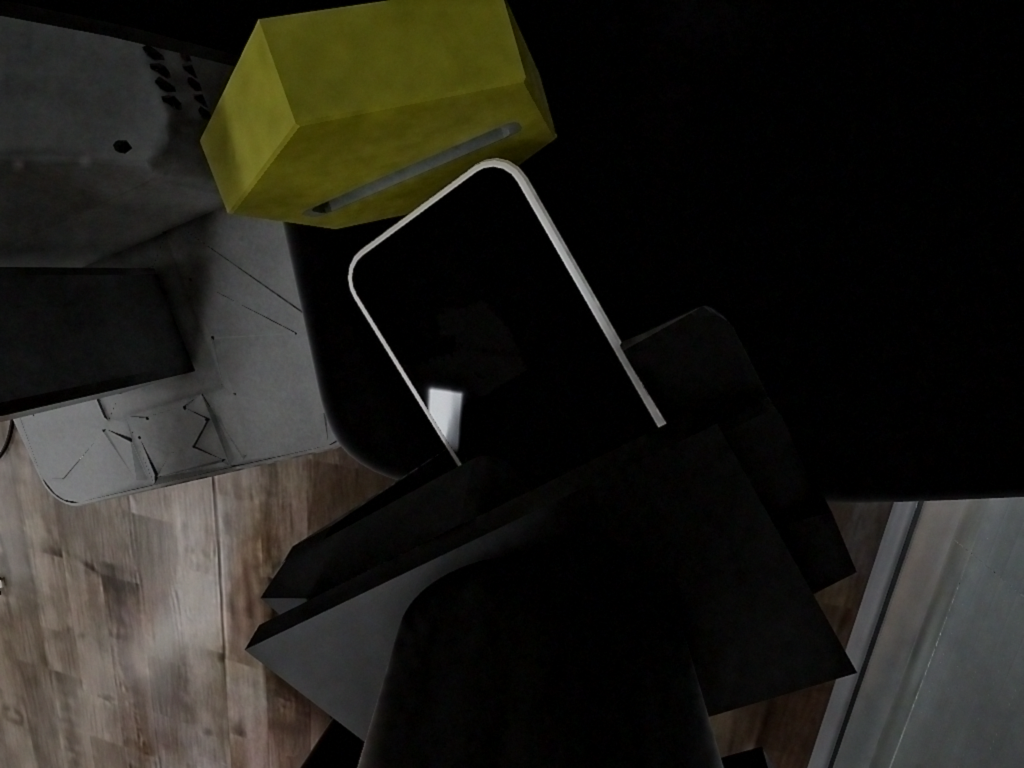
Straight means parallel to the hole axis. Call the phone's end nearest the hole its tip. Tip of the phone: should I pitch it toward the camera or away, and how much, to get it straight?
Toward, 5°
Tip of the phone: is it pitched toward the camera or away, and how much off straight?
Away, 5°
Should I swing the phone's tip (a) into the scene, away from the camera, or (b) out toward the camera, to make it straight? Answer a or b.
b
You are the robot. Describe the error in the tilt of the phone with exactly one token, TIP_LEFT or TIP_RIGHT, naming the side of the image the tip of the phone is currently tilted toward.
TIP_LEFT
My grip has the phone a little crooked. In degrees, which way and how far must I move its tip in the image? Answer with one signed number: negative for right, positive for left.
-13°
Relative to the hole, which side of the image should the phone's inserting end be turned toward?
Right
